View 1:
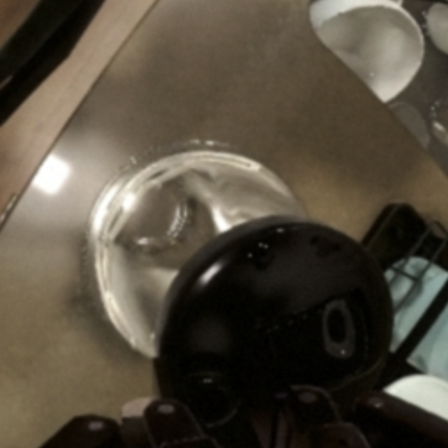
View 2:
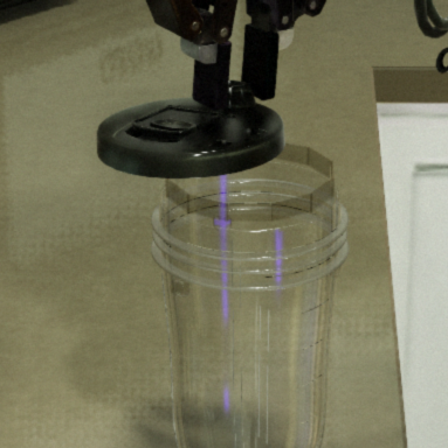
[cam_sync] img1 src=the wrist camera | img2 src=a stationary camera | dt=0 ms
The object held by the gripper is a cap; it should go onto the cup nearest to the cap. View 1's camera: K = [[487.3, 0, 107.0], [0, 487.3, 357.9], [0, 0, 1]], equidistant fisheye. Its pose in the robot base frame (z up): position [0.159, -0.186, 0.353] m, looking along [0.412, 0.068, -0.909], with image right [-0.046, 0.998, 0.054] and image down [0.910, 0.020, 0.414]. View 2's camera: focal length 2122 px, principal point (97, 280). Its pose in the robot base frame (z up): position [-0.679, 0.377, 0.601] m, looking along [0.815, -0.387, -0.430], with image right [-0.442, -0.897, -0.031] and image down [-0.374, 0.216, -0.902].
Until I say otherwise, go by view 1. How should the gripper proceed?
Swing the cap's back end 4.1 degrees up in the image, pivoting on its leading end. Shift the cap 22.1 mm left and 21.8 mm up in the image. Then slide it straight on.
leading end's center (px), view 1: (275, 336)
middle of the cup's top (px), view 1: (220, 275)
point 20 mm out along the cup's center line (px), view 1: (235, 290)
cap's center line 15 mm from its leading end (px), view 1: (289, 354)
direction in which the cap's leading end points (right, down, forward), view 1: [-0.05, -0.48, 0.88]
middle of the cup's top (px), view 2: (249, 170)
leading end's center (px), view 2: (190, 148)
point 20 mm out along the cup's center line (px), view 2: (249, 134)
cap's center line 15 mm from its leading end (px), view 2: (189, 120)
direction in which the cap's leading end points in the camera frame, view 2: [0.06, 0.93, 0.37]
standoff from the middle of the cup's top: 9.9 mm
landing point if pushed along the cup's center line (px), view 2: (191, 165)
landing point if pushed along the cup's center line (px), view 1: (266, 327)
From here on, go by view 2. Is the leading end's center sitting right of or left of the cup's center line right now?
left
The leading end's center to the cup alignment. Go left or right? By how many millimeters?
right, 30.3 mm
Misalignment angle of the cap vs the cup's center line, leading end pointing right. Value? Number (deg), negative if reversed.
2.0
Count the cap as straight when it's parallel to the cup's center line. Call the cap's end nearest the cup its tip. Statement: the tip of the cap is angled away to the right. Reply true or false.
true
